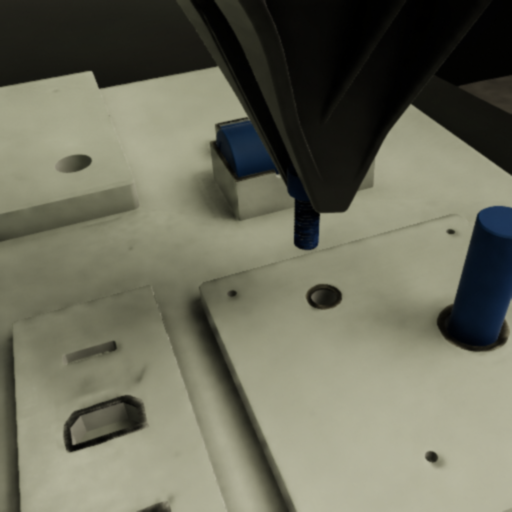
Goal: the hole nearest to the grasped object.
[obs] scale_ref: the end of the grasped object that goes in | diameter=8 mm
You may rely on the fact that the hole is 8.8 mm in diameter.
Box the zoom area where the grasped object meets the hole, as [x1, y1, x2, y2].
[220, 190, 370, 340]
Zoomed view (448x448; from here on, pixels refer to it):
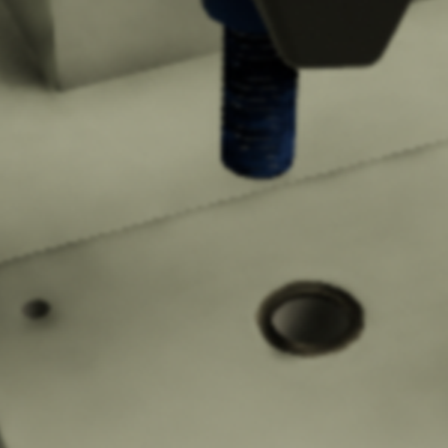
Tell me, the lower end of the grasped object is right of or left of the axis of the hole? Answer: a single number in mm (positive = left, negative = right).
+6.0
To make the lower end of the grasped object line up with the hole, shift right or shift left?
right
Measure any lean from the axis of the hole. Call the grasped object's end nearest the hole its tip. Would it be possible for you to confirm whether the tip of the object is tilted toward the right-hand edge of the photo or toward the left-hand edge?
It is tilted toward the left-hand edge.
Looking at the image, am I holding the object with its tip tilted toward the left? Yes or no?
Yes
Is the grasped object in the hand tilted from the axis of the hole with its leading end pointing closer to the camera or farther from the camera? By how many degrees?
closer, 1°
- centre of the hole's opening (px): (310, 318)
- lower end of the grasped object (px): (257, 160)
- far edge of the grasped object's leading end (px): (258, 138)
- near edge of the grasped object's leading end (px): (256, 182)
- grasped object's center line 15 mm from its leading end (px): (261, 44)
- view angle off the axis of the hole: 47°
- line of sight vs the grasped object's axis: 54°
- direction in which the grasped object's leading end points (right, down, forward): [0.03, 0.79, 0.61]
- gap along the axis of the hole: 23.2 mm
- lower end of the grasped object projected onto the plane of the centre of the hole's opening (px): (258, 317)
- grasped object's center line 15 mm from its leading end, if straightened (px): (256, 45)
